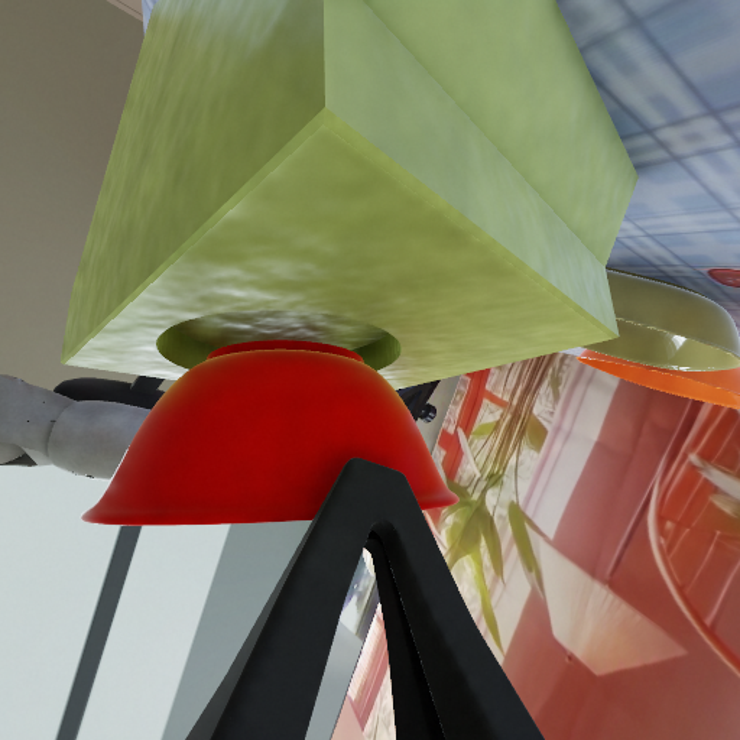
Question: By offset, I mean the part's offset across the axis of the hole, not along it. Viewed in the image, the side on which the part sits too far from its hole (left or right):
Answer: Right

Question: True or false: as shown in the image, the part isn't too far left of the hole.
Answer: True

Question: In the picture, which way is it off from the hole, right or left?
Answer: right

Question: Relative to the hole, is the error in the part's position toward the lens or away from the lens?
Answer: Away from the lens

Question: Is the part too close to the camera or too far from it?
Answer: Too far

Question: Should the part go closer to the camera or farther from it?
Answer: Closer
